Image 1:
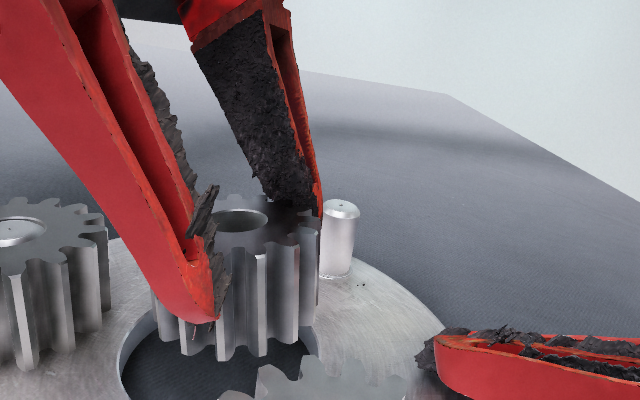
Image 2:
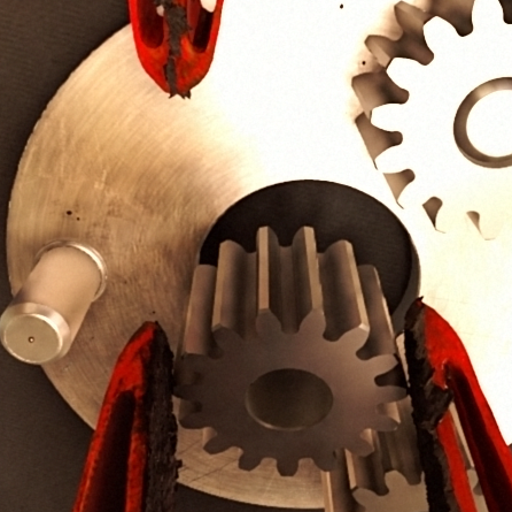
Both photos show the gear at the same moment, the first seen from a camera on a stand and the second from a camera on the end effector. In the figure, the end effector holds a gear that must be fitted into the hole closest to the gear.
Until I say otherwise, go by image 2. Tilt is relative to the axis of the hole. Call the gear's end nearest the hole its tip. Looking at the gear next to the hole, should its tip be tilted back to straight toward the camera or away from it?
Its tip should be tilted back away from the camera.
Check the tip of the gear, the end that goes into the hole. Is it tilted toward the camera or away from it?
Toward the camera
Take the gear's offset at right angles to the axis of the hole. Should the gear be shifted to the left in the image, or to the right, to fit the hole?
It should be shifted to the right.
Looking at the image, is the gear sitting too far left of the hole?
Yes
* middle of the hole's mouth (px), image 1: [225, 344]
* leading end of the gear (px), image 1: [239, 307]
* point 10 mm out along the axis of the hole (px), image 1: [227, 314]
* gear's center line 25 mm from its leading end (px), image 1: [236, 220]
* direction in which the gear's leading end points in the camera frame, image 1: [-0.03, 0.95, 0.32]
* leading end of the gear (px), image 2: [284, 307]
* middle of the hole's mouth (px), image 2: [306, 284]
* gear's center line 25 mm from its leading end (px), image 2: [288, 399]
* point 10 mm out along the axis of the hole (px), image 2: [309, 308]
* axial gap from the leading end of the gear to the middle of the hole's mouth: 8.9 mm
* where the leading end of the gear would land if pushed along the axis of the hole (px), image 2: [283, 285]
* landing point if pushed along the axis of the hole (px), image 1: [236, 333]
